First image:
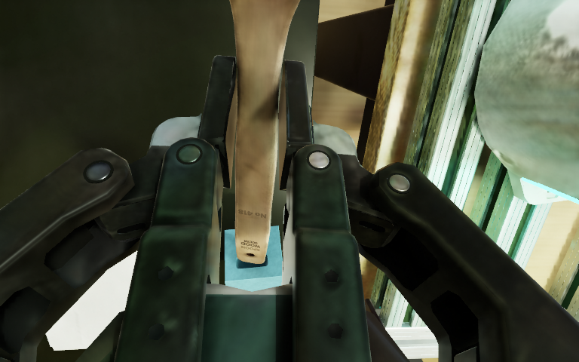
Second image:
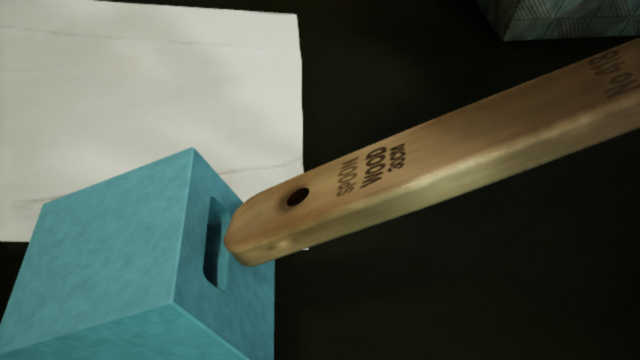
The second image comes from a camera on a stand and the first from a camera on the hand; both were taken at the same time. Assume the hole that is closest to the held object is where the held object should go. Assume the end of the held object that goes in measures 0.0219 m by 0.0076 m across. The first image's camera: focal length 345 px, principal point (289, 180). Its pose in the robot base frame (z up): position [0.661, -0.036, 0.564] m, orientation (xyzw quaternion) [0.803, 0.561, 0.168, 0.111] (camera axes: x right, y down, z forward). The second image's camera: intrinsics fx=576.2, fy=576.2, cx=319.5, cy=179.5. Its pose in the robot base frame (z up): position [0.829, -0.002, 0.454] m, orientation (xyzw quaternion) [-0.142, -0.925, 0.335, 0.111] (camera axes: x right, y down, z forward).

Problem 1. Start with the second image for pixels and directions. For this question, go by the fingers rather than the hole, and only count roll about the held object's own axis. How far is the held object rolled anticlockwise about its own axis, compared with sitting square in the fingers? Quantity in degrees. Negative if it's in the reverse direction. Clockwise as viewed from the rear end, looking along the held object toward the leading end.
-10
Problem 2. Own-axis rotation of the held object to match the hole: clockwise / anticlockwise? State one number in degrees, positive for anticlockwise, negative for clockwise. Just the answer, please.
+15
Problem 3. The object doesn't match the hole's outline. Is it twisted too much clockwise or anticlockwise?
clockwise
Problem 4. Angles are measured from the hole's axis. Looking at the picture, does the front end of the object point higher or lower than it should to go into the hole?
lower
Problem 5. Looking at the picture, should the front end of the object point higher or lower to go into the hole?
higher
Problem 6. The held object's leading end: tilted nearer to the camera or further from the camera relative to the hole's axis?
Further
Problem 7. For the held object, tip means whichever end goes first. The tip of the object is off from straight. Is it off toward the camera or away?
away
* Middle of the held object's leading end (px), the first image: (251, 258)
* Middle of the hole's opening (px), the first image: (251, 261)
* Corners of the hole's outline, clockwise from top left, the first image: (235, 256), (267, 253), (268, 266), (236, 269)
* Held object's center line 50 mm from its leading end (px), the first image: (252, 235)
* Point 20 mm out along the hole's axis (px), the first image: (250, 249)
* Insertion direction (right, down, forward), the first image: [-0.05, 0.61, 0.79]
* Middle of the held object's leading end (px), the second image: (233, 237)
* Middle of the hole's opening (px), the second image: (218, 242)
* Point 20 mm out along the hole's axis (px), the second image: (290, 219)
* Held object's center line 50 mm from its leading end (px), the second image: (418, 164)
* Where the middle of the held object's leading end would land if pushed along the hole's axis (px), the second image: (218, 242)
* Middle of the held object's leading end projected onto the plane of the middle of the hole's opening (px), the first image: (251, 261)
